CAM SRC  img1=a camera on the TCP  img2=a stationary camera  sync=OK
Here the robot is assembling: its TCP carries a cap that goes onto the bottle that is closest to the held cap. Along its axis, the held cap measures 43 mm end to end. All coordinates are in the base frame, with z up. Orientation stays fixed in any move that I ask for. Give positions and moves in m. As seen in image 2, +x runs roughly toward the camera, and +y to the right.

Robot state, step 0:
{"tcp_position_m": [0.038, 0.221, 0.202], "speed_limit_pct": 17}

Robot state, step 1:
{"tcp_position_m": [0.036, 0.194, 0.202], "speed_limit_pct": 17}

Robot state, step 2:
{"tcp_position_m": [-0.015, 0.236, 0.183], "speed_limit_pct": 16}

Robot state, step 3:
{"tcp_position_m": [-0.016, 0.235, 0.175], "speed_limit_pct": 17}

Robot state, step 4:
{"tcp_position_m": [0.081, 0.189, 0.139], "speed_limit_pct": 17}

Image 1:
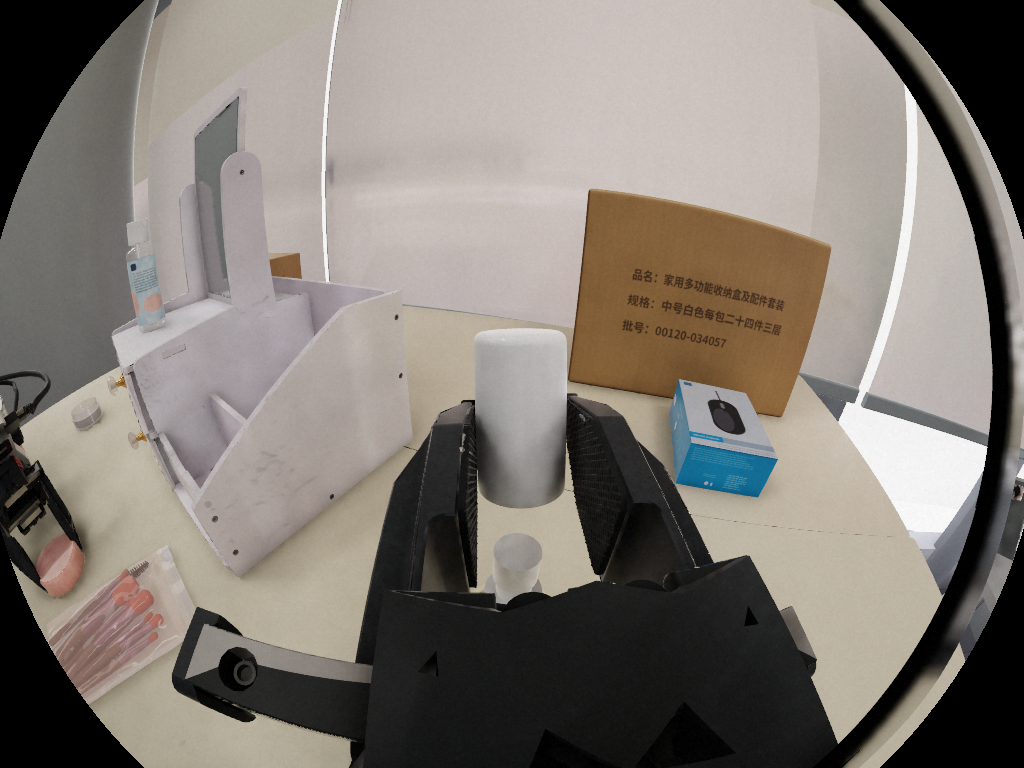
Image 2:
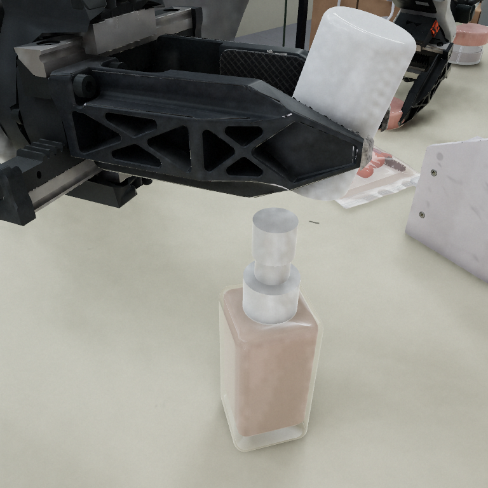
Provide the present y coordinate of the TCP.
0.189 m
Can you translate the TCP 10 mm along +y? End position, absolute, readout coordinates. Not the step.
[0.081, 0.199, 0.139]
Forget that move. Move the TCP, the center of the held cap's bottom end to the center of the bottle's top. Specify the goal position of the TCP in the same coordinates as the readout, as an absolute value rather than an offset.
[0.078, 0.181, 0.121]
